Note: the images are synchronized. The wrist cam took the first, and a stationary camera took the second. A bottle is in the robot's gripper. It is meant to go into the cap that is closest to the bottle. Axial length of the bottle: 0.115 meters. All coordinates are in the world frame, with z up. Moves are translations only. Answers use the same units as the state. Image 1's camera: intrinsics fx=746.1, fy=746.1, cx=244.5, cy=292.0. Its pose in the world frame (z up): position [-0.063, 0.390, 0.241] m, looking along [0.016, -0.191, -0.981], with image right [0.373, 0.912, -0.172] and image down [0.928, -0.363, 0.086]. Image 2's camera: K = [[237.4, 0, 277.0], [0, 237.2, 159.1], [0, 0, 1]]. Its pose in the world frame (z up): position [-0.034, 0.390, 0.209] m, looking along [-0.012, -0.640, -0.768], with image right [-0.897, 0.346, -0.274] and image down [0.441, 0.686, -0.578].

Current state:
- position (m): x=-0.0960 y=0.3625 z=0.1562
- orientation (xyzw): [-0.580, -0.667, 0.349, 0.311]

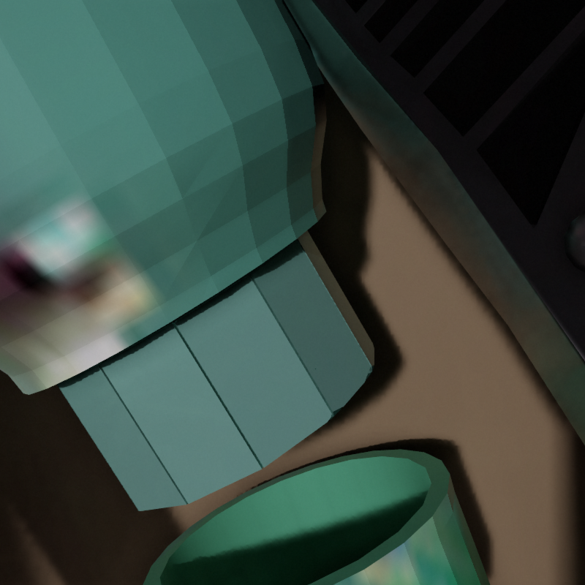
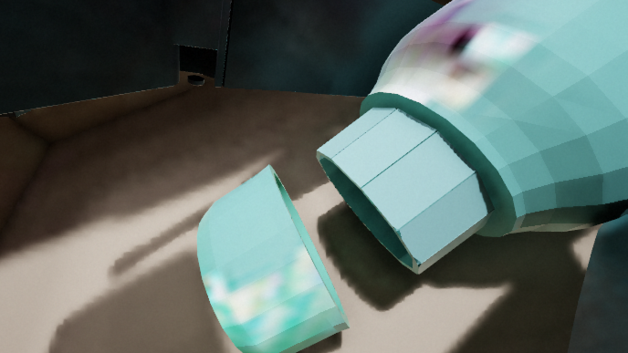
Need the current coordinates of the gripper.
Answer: x=-0.0960 y=0.3625 z=0.1562

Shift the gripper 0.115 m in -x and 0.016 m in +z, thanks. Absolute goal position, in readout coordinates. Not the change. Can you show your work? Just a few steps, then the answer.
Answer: Now at x=-0.0960 y=0.3625 z=0.1562
Move by x=-0.1150 y=0.0000 z=0.0160
x: -0.0960 - 0.1150 = -0.2110
y: 0.3625 + 0.0000 = 0.3625
z: 0.1562 + 0.0160 = 0.1722
Final answer: x=-0.2110 y=0.3625 z=0.1722
